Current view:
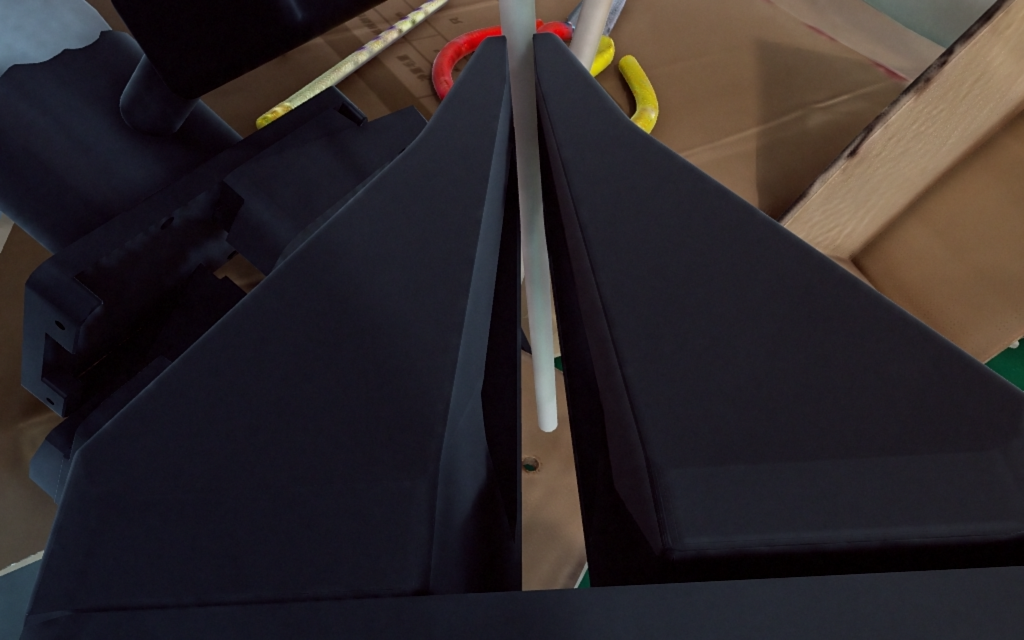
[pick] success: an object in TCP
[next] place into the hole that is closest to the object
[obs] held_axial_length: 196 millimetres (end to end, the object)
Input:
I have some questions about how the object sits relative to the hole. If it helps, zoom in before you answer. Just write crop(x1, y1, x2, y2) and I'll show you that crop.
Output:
crop(440, 320, 660, 540)
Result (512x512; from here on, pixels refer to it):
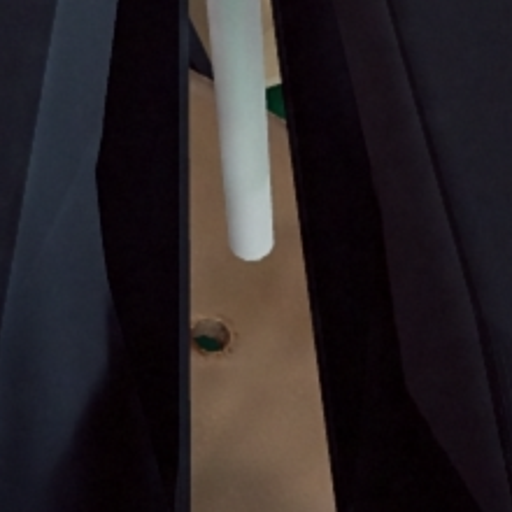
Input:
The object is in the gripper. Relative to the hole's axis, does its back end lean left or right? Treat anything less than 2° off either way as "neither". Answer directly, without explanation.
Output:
left
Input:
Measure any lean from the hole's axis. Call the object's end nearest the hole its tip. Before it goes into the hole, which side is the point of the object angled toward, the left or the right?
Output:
It's angled toward the right.
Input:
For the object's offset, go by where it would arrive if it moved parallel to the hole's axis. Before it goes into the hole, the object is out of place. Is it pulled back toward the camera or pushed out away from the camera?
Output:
Pulled back
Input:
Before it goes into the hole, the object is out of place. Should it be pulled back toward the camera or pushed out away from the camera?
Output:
Pushed out
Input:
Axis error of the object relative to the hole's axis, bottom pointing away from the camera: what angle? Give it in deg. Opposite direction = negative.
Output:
9.7
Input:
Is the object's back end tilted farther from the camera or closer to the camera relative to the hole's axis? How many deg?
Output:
9.7° closer
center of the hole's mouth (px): [211, 335]
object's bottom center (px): [251, 244]
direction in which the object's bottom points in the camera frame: [0.08, 0.61, 0.79]
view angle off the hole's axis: 32.9°
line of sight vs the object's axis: 29.1°
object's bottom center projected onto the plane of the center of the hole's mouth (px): [208, 352]
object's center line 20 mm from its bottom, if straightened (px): [296, 130]
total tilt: 15.7°
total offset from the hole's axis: 2.4 mm
